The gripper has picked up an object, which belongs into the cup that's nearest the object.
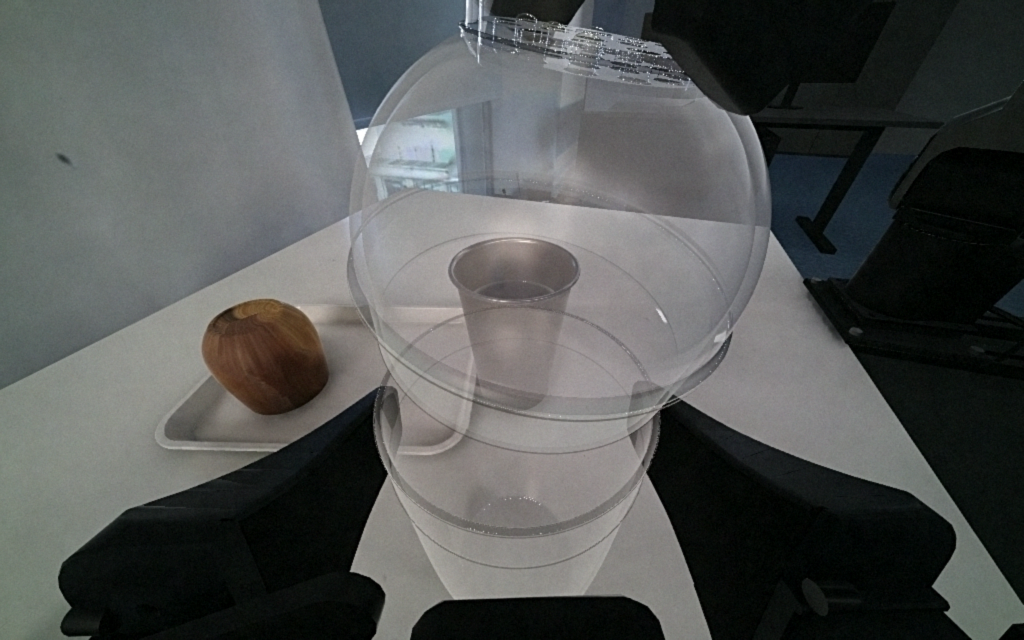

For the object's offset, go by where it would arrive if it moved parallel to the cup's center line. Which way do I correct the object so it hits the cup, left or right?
left
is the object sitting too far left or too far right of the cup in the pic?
too far right
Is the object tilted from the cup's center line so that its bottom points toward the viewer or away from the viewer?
Away
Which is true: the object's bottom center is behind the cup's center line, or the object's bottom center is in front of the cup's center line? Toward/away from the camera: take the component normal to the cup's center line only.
Behind
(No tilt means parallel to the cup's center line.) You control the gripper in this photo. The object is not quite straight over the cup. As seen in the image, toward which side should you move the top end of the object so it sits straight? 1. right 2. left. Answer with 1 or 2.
2
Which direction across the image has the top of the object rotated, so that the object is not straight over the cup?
Right
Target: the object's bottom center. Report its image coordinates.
(530, 310)
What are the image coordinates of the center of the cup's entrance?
(516, 383)
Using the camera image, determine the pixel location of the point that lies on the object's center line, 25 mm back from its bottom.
(549, 231)
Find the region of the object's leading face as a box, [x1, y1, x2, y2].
[376, 233, 677, 454]
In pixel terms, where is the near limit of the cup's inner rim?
(510, 528)
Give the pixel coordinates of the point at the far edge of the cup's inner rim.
(518, 307)
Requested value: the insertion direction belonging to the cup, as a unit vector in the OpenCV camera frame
[0.01, 0.79, 0.61]
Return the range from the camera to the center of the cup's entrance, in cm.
10.6 cm
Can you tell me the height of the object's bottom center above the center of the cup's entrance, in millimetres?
25.3 mm
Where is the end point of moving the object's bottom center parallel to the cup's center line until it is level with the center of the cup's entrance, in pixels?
(528, 372)
